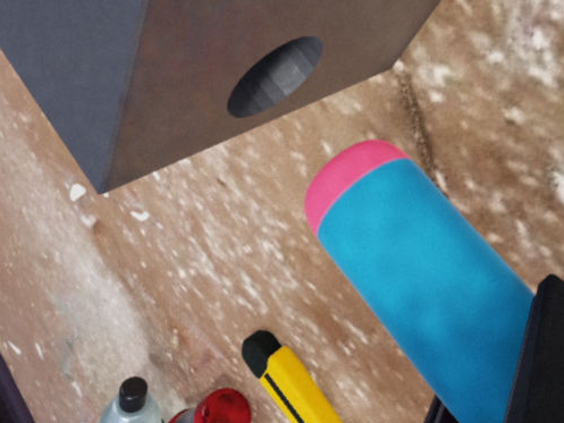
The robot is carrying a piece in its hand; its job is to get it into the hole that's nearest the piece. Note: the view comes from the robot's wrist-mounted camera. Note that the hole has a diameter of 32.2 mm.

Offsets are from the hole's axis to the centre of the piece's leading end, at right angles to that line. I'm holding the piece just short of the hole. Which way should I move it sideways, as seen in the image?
Right.
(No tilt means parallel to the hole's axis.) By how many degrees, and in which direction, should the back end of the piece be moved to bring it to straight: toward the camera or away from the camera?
14°, away from the camera
